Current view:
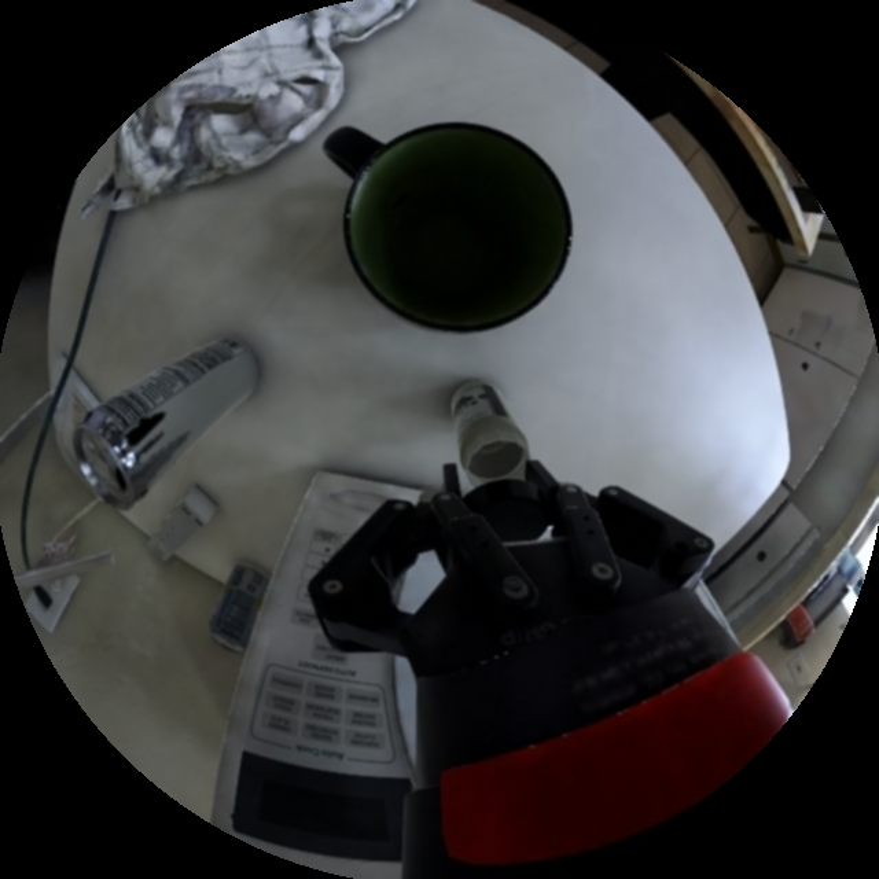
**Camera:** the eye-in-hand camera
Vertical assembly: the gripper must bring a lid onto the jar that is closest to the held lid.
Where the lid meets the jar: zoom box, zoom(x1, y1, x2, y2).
zoom(410, 420, 570, 580)
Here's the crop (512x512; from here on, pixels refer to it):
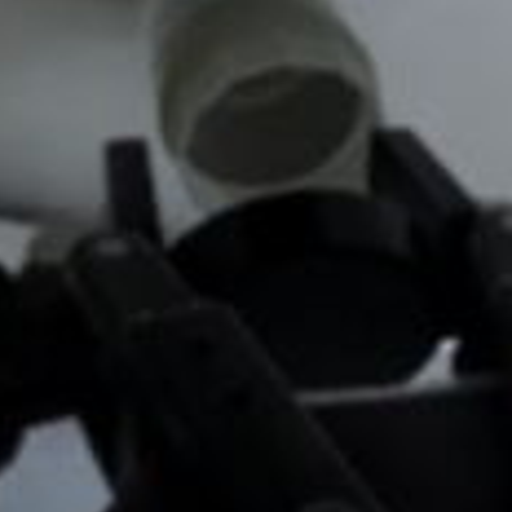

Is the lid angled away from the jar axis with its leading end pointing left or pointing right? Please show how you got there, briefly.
Leading end at [289, 290]
10 mm back along its center line: [300, 343]
If it were straight, that would be at [302, 337]
The difference has a component of 3.1 px left
At about 6.9 px/mm, that's 3.1 / 6.9 = 0.4 mm
Its rear end leans asin(0.4 / 10) = 2° that way, so its leading end points right
Answer: Right

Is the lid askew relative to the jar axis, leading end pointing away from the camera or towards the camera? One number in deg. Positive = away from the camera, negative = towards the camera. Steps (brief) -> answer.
If it were straight, the lid would be seen about 46° from end-on
It's seen about 52° from end-on
Its rear end leans 52 - 46 = 6° away from the camera, so its leading end points towards the camera
Answer: -6
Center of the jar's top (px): [284, 151]
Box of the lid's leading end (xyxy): [143, 187, 429, 373]
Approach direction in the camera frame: [-0.04, -0.51, 0.86]
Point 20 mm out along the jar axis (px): [307, 223]
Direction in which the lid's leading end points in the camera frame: [-0.03, -0.61, 0.79]
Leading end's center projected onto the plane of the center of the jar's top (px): [254, 166]
